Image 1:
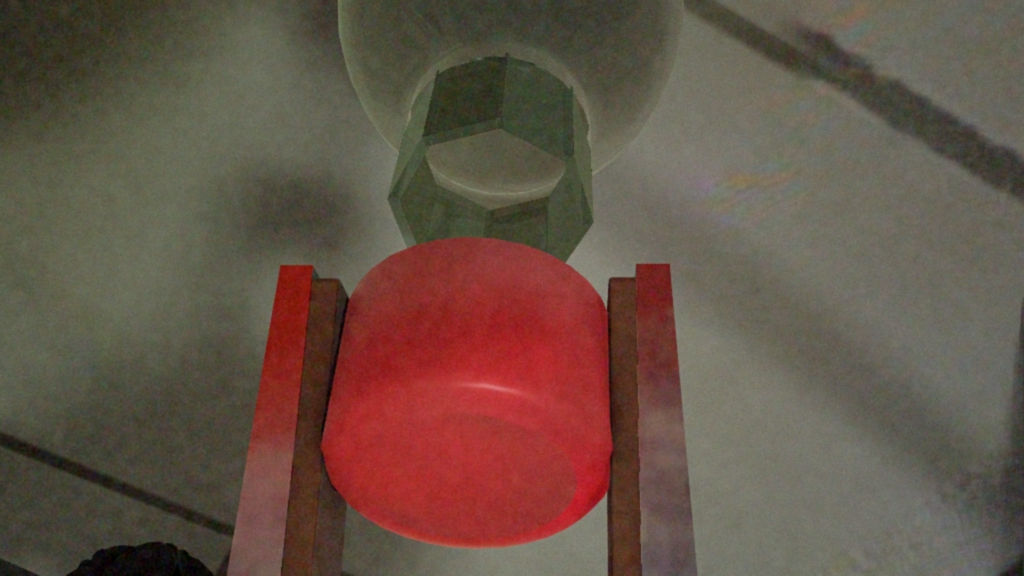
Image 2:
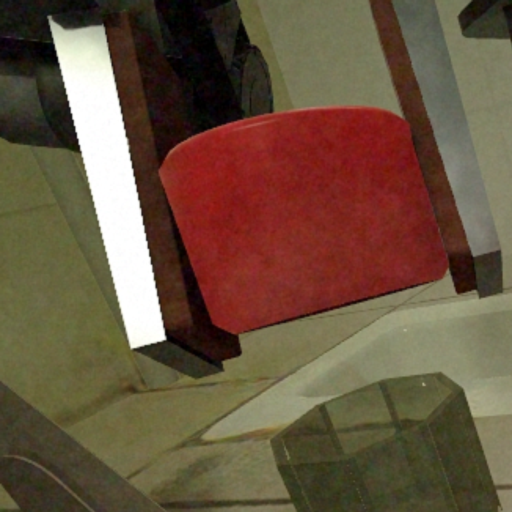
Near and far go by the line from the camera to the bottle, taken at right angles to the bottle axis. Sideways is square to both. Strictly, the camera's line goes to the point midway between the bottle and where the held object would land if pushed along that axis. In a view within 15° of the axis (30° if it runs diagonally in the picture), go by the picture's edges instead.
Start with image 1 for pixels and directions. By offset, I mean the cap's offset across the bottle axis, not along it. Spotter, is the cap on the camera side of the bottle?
No

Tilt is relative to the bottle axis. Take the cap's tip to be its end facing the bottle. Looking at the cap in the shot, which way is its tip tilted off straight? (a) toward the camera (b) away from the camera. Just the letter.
a

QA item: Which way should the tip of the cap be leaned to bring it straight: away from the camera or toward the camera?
The tip should be leaned 12° away from the camera.
